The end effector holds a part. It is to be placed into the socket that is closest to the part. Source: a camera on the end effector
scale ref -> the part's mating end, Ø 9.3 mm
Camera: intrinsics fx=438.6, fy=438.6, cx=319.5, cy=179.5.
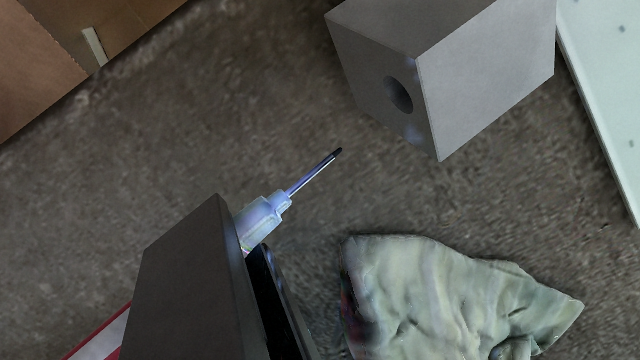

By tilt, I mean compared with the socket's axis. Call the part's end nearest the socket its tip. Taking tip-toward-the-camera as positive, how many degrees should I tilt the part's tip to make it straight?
-3 degrees

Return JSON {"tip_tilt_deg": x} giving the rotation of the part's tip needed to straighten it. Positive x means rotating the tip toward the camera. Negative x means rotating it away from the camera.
{"tip_tilt_deg": -3}

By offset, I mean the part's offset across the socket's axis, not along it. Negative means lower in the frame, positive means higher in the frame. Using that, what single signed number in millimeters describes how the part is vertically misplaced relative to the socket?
-2.6 mm

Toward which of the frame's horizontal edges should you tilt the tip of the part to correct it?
Toward the bottom edge

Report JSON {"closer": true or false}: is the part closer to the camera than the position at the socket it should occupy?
{"closer": true}
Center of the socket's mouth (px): (397, 95)
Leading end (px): (342, 148)
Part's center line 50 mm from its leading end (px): (192, 274)
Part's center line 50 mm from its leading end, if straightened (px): (181, 265)
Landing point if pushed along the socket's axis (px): (405, 101)
